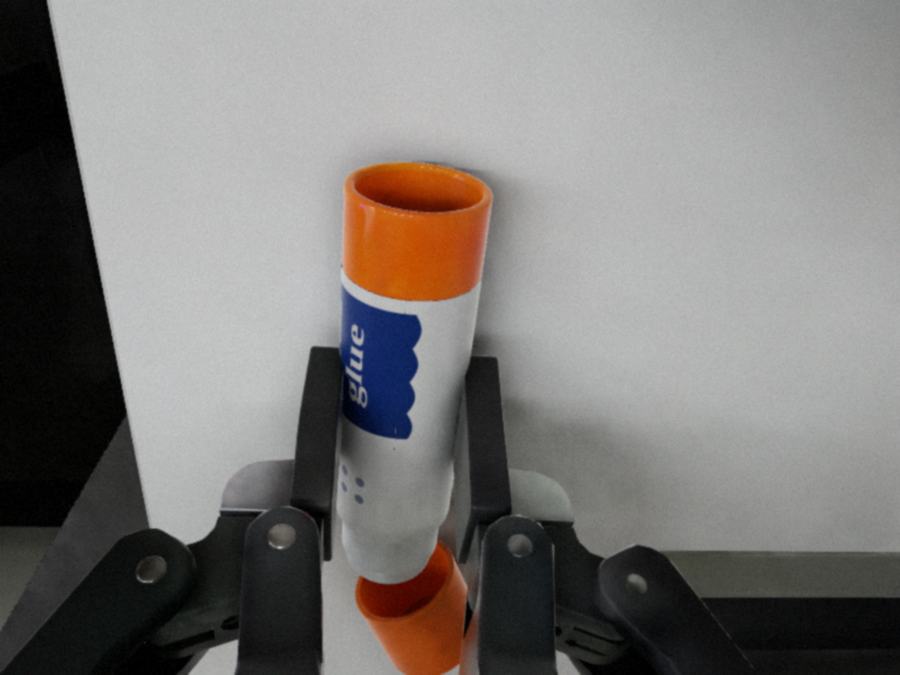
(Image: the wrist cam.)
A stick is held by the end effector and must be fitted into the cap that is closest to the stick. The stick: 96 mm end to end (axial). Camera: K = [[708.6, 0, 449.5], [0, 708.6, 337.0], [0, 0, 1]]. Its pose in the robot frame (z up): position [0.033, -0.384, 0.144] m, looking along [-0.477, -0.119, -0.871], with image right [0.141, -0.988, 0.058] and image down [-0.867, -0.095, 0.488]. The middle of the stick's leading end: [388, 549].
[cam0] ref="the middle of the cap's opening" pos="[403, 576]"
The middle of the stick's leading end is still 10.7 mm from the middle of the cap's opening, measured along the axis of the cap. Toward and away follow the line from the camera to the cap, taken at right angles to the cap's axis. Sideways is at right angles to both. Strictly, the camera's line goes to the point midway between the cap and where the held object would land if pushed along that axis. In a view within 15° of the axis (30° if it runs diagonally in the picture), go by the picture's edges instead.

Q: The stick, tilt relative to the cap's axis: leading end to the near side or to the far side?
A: Far side
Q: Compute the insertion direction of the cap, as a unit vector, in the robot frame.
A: [-0.89, -0.45, 0.00]
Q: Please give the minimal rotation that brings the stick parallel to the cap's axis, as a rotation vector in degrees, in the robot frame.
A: [-1, 3, 25]
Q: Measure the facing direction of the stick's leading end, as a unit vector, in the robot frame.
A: [-1.00, -0.04, -0.05]
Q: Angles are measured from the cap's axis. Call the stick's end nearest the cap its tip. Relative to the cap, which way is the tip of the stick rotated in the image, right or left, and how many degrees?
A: Left, 22 degrees
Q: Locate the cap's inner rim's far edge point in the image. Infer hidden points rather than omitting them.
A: [388, 548]
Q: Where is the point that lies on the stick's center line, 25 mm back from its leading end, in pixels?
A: [394, 475]
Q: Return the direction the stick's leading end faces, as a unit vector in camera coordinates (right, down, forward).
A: [-0.10, 0.84, 0.53]
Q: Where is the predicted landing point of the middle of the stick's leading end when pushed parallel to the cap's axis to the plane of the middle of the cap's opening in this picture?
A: [403, 577]
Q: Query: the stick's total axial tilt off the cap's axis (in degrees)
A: 25
